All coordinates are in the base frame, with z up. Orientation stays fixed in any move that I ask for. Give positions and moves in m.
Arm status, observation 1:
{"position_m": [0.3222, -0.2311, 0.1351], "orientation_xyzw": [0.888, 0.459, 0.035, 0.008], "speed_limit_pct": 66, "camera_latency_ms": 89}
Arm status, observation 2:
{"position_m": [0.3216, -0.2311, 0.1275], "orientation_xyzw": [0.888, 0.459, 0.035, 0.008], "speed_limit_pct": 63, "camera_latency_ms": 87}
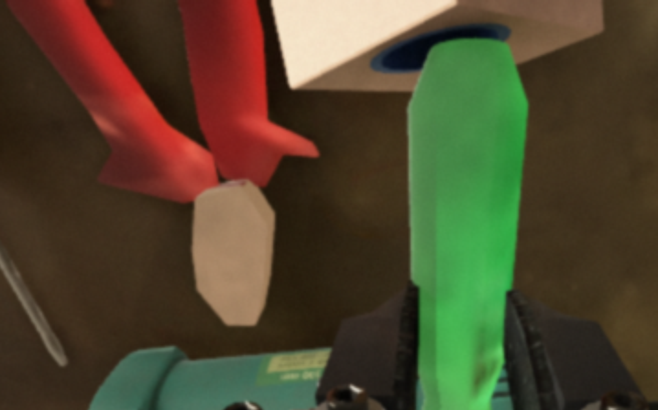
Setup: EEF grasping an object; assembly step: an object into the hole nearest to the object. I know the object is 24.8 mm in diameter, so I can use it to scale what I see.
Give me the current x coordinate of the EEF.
0.3216 m

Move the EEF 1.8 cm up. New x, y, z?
[0.3216, -0.2311, 0.1455]

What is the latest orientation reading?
[0.888, 0.459, 0.035, 0.008]

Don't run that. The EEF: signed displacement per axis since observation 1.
[-0.0006, 0.0000, -0.0076]
